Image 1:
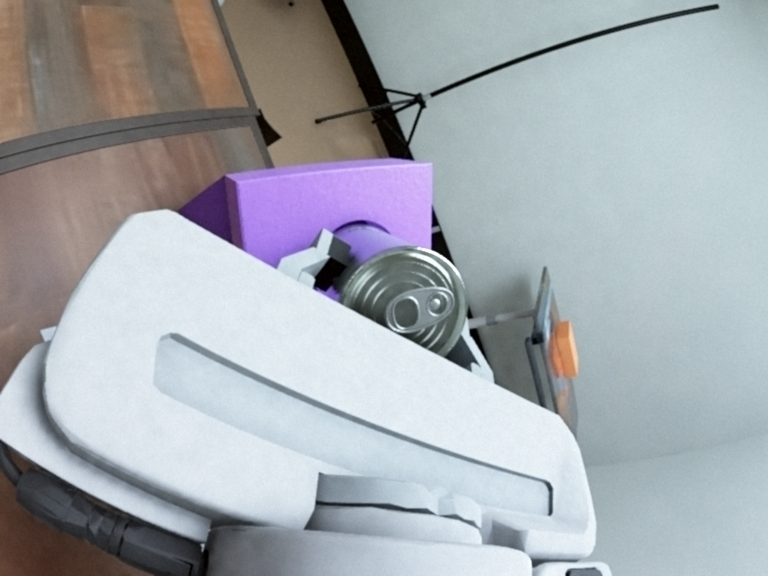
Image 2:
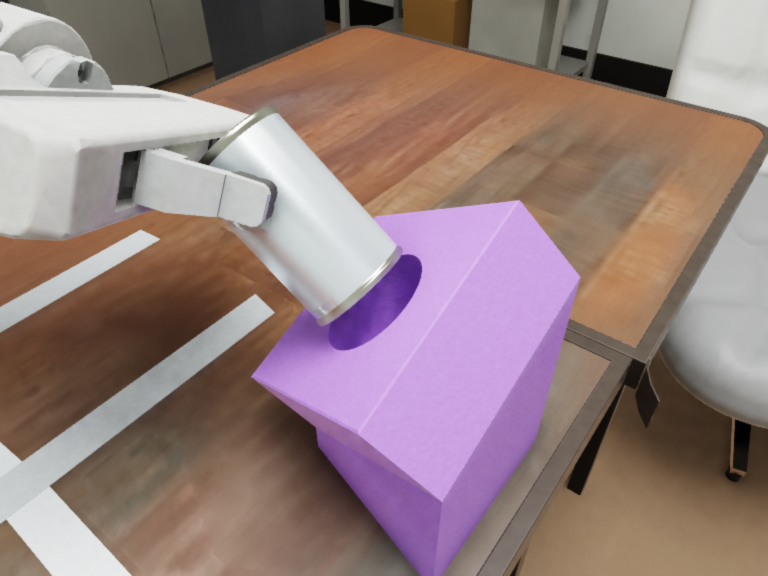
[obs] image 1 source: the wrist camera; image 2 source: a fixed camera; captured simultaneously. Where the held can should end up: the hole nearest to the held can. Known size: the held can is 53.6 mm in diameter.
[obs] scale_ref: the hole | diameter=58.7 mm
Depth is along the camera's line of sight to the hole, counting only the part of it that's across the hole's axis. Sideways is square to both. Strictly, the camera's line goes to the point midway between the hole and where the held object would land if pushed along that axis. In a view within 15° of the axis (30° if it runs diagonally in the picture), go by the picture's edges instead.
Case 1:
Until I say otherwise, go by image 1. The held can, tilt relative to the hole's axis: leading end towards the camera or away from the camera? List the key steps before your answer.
If it were straight, the held can would be seen about 32° from end-on
It's seen about 16° from end-on
Its back end leans 32 - 16 = 16° towards the camera, so its leading end points away from the camera
Answer: away

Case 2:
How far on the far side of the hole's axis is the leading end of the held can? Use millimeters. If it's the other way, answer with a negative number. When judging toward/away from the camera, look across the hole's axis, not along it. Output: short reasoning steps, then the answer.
Image 1: leading end at (360, 269), hole at (357, 266)
Image 2: leading end at (362, 287), hole at (373, 300)
Let g be the gap along the axis, d the offset away from image 1's camera, and s the offset downward in image 1
s ≈ 0.5 mm
In image 1 it looks 2.0 mm out along the axis: 0.53 g + 0.85 d = 2.0
In image 2 it looks 8.2 mm out along the axis: 0.91 g - 0.39 d + 0.17 s = 8.2
Solving: g = 7.8 mm, d = -2.5 mm
Answer: -2.5
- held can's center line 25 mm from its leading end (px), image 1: (369, 278)
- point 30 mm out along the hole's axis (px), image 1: (381, 282)
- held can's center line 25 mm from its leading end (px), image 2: (326, 249)
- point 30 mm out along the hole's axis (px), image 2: (330, 259)
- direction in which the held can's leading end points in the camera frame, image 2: [0.67, 0.73, 0.15]
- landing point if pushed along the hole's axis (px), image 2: (372, 298)
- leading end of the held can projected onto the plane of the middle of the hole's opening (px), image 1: (354, 265)
